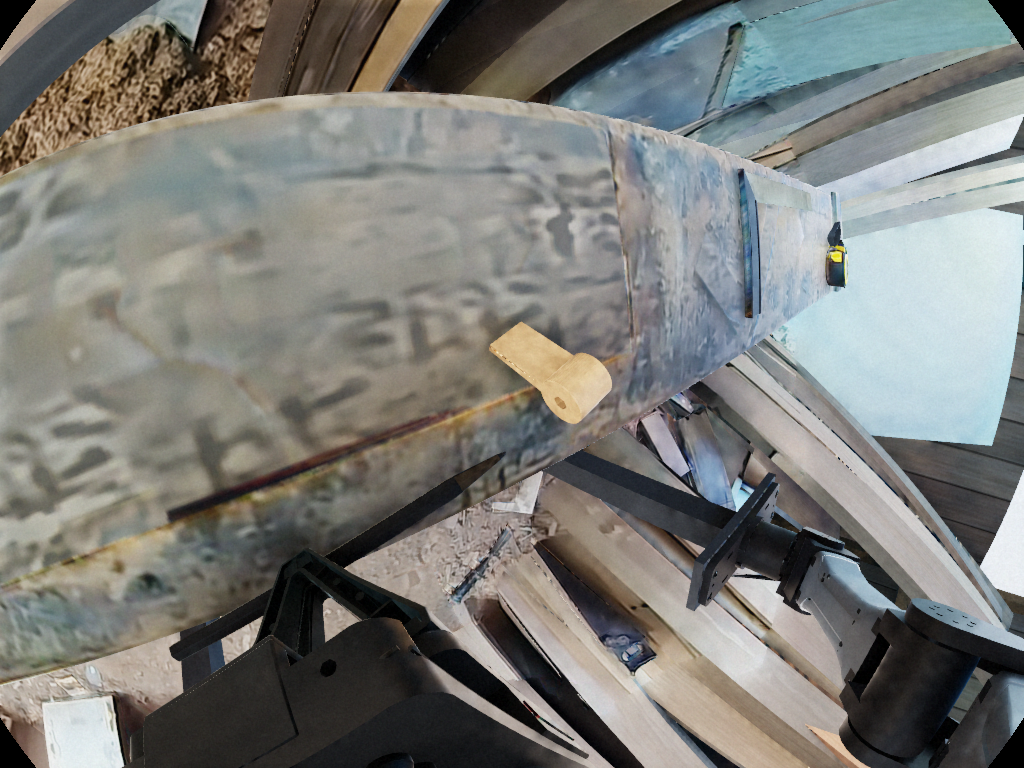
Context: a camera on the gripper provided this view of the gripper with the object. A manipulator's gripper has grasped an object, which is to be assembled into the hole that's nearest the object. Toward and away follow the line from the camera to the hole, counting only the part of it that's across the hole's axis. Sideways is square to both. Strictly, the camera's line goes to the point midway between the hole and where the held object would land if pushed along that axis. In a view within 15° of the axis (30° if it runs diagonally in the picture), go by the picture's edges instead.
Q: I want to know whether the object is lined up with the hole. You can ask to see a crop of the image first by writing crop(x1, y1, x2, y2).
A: crop(420, 340, 590, 510)
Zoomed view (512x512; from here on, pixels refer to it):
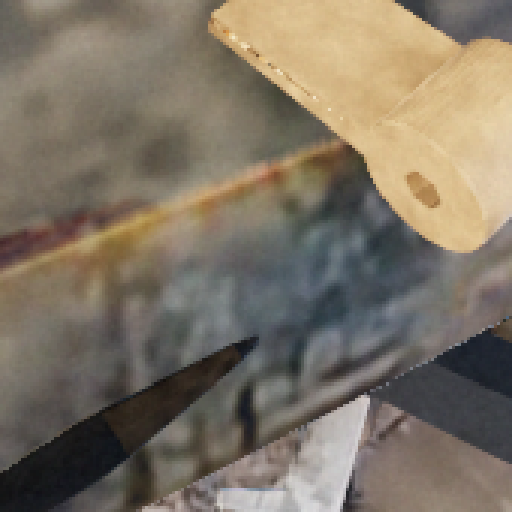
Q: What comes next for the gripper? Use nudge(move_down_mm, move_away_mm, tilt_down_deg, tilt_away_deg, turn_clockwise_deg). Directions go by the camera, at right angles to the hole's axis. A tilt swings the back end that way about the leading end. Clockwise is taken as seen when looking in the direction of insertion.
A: nudge(0.3, 0.3, 8, -6, 0)
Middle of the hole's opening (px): (423,190)
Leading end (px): (258,338)
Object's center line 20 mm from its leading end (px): (113,433)
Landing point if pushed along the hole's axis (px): (422,187)
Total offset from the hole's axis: 0.5 mm
